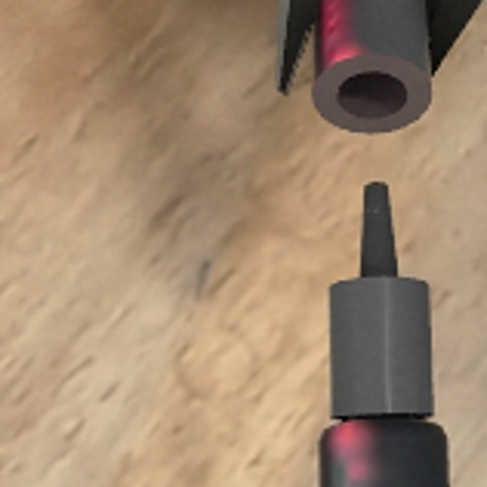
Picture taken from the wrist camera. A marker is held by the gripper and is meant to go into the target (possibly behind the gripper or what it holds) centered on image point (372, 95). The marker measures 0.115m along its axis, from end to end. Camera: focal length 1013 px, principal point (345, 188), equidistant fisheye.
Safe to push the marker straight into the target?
Not yet. Swing the marker's rear end 19° closer to the camera, pivoting on its leading end. Then push it straight in.
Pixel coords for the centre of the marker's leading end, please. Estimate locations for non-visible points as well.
(376, 184)
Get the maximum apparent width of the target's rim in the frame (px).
71 px
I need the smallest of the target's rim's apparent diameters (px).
47 px
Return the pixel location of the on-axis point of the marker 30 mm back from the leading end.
(382, 440)
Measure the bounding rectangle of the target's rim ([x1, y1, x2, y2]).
[336, 71, 407, 118]
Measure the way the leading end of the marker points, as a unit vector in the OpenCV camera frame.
[-0.02, -0.95, 0.30]
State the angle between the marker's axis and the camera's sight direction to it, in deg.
72°
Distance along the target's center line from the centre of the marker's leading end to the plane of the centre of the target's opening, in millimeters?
14.0 mm
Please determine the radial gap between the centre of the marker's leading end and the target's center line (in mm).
0.2 mm
